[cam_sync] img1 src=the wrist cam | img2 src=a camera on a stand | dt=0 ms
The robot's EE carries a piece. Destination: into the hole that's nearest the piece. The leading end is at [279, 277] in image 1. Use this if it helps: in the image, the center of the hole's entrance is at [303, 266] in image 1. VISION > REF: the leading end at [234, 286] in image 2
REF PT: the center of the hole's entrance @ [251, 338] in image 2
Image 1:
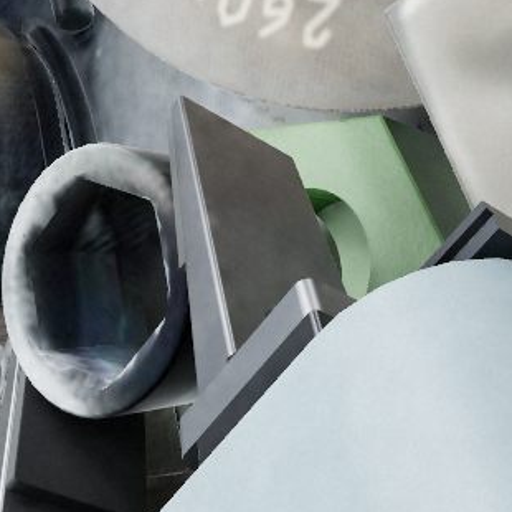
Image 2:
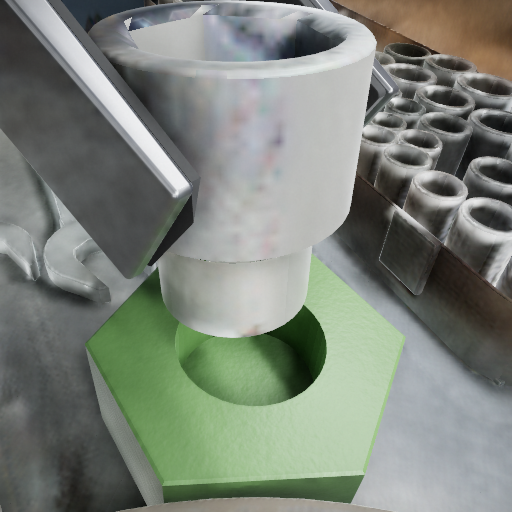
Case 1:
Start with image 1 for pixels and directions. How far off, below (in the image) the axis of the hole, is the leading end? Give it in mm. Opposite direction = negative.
3.4
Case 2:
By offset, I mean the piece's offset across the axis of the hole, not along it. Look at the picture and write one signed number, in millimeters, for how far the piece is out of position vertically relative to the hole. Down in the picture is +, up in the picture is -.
+3.4 mm
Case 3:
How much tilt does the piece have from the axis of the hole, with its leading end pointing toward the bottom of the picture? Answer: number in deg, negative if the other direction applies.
-4
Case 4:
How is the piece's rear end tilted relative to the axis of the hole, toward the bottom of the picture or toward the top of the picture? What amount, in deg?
4° down
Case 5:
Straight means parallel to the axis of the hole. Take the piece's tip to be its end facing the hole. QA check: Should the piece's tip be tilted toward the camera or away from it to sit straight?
The tip should be tilted 3° toward the camera.
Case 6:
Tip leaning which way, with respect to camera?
Away from the camera.
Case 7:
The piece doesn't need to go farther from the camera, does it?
Yes, it does.
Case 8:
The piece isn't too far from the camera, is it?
No, it isn't.
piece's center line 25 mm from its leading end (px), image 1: [215, 277]
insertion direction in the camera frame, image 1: [0.59, 0.18, 0.79]
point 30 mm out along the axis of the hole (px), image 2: [260, 260]
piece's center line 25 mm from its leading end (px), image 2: [234, 206]
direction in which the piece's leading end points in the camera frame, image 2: [-0.02, 0.79, 0.61]
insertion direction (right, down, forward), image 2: [-0.08, 0.75, 0.66]
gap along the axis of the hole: 17.1 mm
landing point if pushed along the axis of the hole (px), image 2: [231, 328]
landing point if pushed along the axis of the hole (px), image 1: [318, 281]
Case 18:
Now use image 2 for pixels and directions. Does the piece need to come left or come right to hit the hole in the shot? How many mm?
Right, 5.9 mm
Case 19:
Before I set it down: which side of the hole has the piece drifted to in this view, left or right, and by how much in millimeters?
Left, 5.9 millimeters
